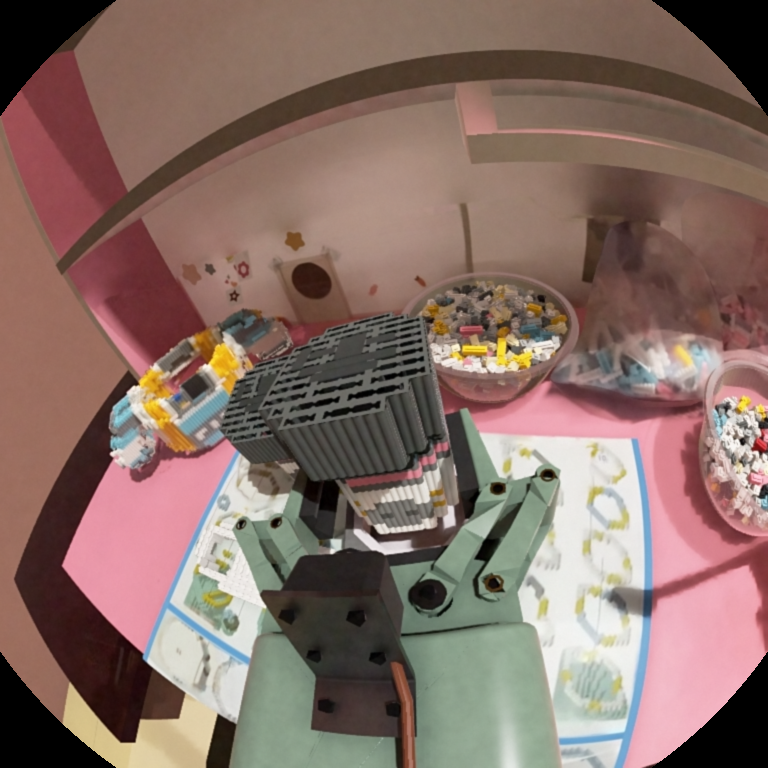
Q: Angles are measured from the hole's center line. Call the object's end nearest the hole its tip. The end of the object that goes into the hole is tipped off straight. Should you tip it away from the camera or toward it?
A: away
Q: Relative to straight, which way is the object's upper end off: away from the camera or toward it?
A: Its upper end is off away from the camera.
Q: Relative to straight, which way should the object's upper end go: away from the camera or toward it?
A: Its upper end should go toward the camera.
